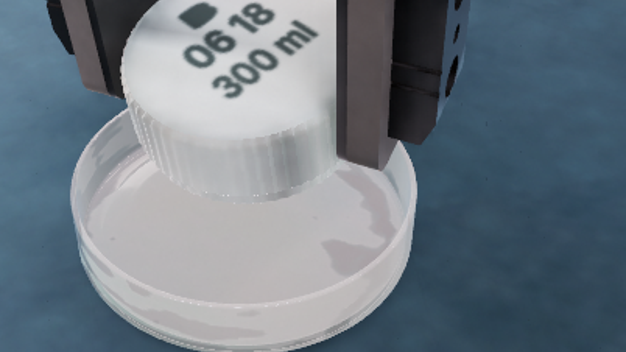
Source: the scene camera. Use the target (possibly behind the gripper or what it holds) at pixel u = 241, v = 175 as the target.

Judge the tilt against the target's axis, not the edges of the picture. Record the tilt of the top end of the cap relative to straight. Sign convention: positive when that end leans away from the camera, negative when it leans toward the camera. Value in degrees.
-11.2°

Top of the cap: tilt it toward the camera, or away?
Away

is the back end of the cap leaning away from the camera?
no

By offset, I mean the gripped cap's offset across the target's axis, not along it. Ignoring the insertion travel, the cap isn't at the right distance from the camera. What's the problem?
It's too far from the camera.

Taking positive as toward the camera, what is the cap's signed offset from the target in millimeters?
-6.3 mm

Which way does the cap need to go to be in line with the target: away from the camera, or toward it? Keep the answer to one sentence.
It needs to go toward the camera.

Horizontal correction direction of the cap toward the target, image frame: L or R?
L

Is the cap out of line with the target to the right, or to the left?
right

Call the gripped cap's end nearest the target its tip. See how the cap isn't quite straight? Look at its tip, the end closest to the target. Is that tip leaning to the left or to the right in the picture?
Right

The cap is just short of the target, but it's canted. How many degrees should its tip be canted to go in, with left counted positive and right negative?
+5.7°

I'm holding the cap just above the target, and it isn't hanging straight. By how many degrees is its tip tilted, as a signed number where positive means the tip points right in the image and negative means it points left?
5.7°
